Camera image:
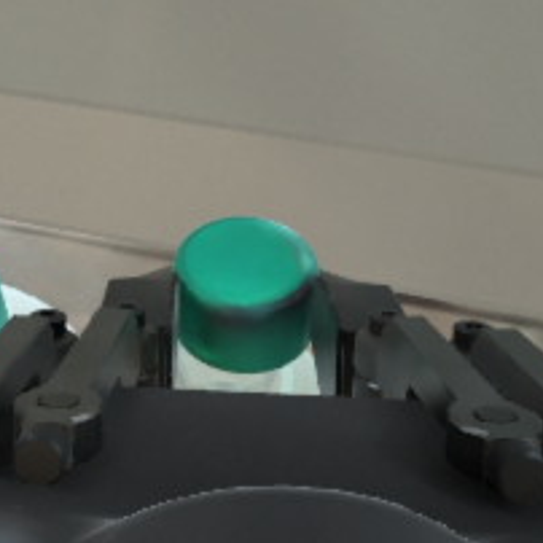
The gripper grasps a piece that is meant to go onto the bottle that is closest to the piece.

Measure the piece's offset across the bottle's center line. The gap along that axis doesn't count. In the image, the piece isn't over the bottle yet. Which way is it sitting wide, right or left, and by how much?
Right, 4 mm
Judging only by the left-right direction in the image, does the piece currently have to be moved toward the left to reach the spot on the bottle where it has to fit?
Yes
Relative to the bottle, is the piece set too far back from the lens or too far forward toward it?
Too far back from the lens, 2 mm.
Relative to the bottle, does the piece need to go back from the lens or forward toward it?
Forward toward the lens, 2 mm.
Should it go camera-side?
Yes.
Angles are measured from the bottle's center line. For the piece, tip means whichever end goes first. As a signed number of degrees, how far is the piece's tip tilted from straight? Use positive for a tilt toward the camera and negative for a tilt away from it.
+15°
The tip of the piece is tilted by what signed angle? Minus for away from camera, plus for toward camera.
+15°
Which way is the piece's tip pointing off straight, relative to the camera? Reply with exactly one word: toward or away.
toward
